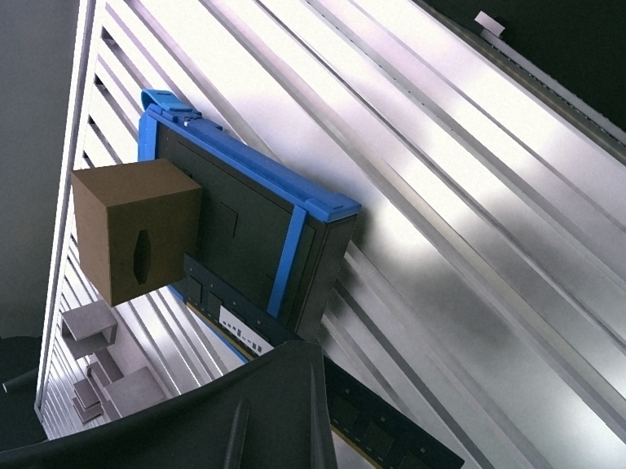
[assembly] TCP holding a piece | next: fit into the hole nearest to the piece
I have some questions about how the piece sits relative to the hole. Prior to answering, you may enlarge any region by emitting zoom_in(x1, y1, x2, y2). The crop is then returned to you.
zoom_in(110, 129, 450, 469)
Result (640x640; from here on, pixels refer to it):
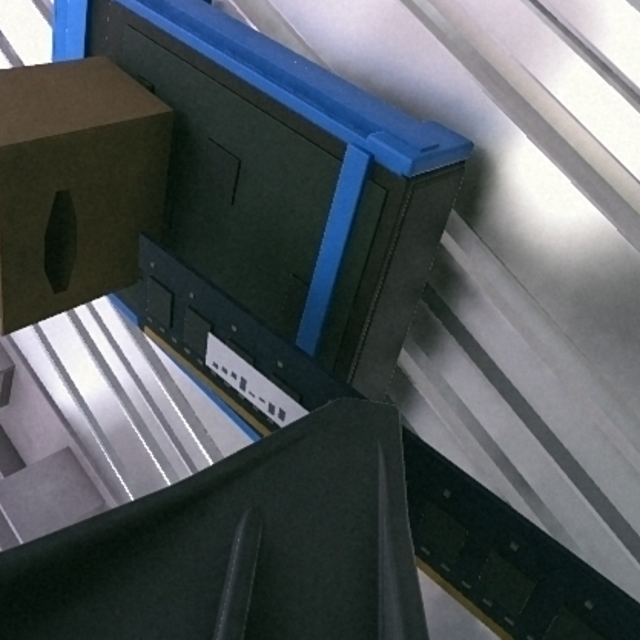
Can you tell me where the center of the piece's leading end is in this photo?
x=140, y=280
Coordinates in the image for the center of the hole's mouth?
x=60, y=244
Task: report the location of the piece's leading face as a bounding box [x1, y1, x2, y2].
[136, 230, 144, 326]
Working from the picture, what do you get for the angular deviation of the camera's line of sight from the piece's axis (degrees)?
51°
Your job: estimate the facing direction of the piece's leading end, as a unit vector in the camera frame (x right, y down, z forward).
[-0.77, -0.44, 0.45]
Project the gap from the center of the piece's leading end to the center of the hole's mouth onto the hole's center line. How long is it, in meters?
0.028 m
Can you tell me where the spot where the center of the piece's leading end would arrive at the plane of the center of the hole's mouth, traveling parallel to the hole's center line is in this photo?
x=82, y=222
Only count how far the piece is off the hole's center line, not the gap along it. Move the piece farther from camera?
Yes
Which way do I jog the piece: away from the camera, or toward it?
away
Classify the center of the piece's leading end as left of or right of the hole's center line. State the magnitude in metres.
right, 0.008 m
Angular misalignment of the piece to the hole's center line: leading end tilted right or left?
left
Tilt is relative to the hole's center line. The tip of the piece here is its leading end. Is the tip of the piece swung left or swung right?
It's swung left.
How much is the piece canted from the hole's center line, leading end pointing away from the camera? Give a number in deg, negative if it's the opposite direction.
+2
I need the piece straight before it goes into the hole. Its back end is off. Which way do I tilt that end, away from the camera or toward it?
Away from the camera.
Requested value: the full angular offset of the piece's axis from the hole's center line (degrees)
5°
